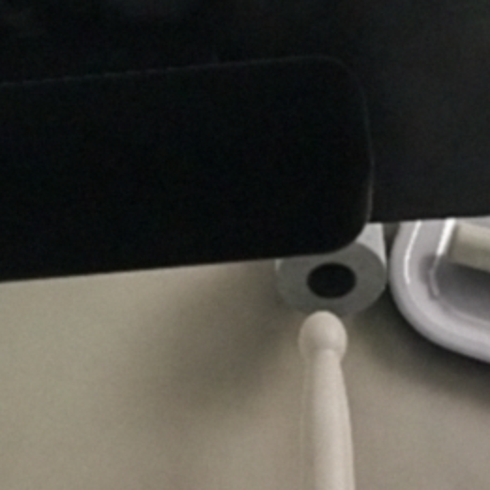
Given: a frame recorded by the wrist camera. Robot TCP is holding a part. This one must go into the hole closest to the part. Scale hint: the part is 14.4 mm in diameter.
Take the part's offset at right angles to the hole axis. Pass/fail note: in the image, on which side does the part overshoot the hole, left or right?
Left
